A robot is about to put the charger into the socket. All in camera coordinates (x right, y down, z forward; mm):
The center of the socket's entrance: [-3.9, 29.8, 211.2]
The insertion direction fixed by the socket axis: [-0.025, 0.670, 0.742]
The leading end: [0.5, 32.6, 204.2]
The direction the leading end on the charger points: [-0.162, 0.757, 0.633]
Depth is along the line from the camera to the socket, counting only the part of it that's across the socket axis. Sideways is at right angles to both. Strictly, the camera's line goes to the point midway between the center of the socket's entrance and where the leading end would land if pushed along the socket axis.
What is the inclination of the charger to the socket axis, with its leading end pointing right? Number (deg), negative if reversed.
-8
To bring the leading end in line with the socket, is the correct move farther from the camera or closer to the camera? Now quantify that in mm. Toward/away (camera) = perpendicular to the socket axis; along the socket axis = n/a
Farther, 7 mm
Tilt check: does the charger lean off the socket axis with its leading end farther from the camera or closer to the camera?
Closer
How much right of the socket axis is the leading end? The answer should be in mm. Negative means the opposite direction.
+4
